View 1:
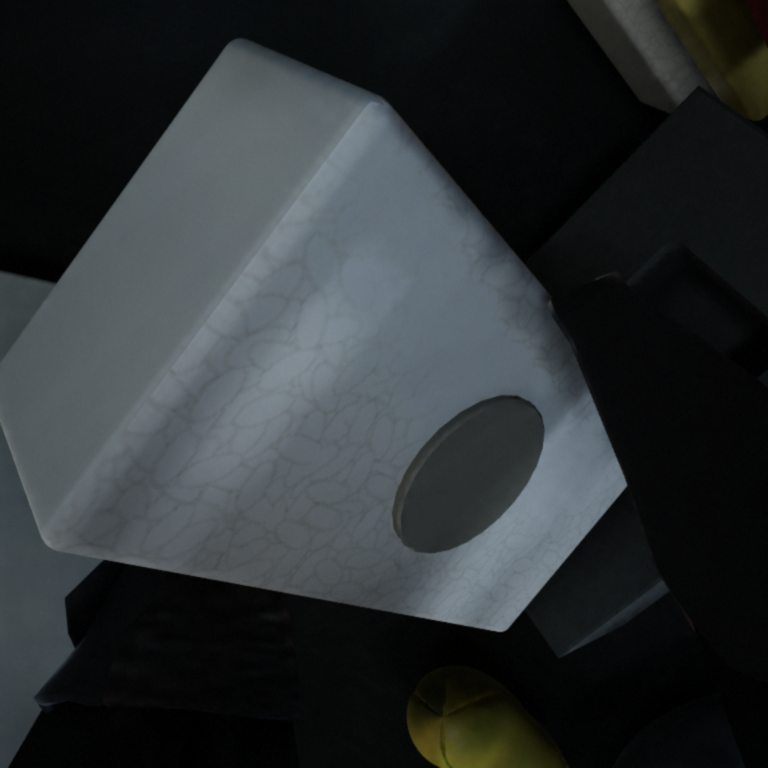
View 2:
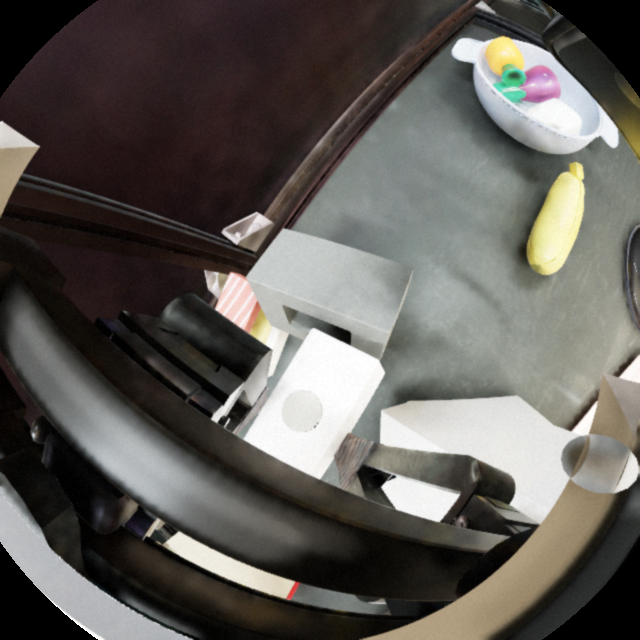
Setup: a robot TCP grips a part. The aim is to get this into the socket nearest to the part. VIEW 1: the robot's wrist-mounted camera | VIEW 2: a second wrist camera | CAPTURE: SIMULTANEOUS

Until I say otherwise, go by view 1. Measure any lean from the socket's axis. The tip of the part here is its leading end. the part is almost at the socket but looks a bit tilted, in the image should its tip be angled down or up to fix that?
its tip should be angled up.
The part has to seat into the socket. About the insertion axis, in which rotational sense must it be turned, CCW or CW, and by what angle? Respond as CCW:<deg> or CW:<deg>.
CW:12.6
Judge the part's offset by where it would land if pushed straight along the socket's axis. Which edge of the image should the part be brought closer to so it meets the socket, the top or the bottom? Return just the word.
top
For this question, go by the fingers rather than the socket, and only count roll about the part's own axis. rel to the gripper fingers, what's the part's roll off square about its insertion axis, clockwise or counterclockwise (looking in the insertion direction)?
counterclockwise
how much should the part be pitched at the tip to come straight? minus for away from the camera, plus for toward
-5.2°
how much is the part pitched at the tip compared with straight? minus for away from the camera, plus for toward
+5.2°
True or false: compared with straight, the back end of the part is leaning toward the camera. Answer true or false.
false
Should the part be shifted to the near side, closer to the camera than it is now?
Yes
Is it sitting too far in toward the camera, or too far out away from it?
Too far out away from it
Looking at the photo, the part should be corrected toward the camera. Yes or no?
Yes
